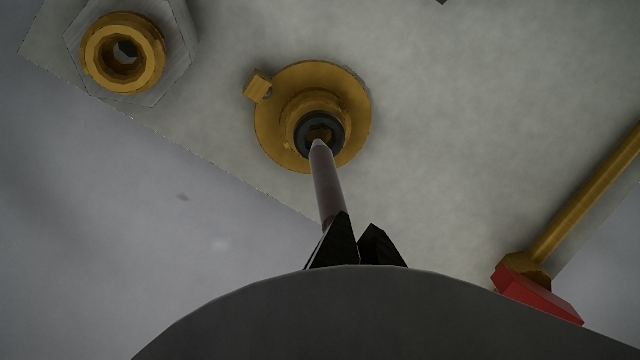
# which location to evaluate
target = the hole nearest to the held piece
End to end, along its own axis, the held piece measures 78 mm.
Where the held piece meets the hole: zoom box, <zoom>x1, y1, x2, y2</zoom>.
<zoom>260, 100, 360, 200</zoom>
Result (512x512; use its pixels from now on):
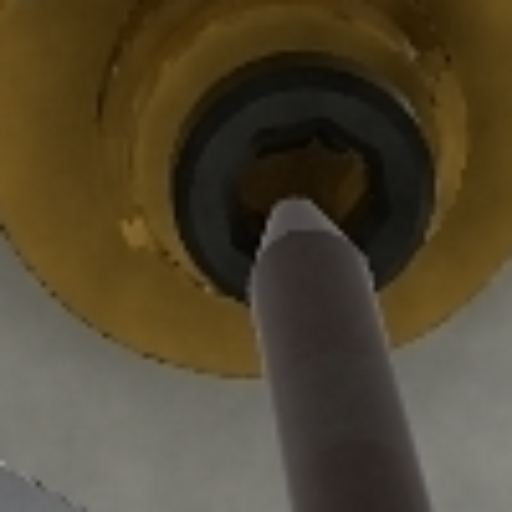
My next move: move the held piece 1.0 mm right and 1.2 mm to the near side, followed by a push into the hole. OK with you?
No. That move goes the wrong way. Shift the held piece 1.0 mm right and 1.2 mm to the far side. Then guide it straight in.
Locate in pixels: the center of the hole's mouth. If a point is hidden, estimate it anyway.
(305, 199)
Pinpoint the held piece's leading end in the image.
(295, 220)
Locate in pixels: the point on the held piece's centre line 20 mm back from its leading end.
(323, 345)
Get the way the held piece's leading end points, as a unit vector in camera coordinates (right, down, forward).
[-0.09, -0.43, 0.90]
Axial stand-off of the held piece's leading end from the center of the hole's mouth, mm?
6.5 mm
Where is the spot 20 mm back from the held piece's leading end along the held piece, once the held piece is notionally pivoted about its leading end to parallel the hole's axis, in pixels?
(324, 334)
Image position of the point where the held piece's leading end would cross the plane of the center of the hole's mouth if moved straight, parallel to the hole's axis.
(286, 187)
